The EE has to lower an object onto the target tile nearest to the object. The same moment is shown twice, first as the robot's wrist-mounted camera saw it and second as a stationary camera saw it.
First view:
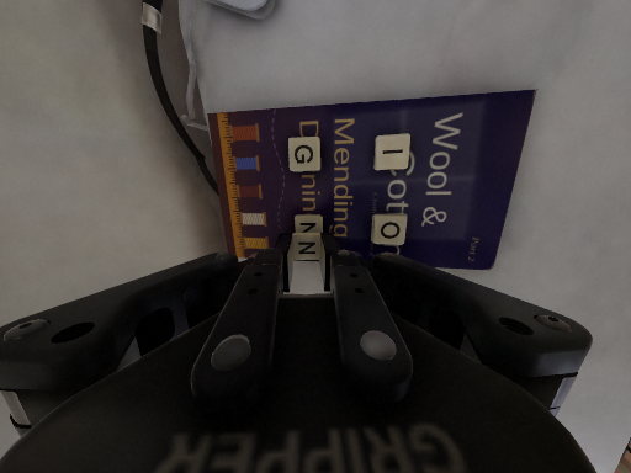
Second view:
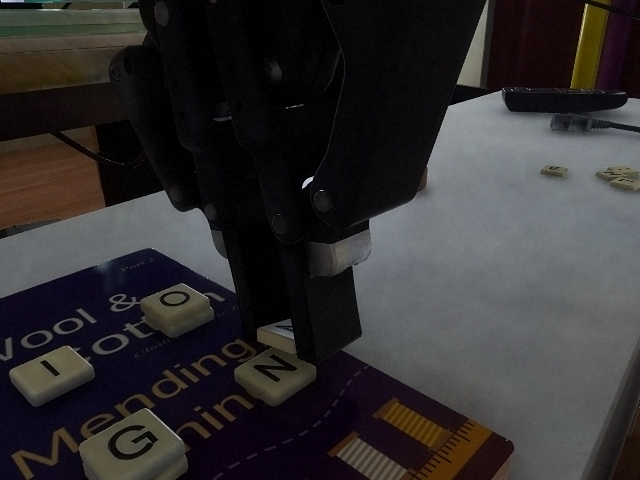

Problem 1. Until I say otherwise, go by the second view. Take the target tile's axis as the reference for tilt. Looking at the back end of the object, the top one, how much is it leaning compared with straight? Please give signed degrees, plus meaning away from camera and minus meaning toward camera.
+15°
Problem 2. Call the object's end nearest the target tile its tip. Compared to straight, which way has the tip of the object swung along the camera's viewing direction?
Toward the camera
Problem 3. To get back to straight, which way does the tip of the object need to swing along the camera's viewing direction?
Away from the camera
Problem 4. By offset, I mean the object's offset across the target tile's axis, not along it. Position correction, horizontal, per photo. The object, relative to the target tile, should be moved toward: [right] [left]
Left
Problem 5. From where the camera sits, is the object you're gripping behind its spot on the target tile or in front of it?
Behind
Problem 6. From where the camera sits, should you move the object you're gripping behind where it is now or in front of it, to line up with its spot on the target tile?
In front
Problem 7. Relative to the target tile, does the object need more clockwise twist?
No.
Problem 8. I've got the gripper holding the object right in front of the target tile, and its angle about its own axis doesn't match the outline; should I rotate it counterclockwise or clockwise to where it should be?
Rotate it 3° counterclockwise.
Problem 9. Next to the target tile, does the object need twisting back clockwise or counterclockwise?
counterclockwise
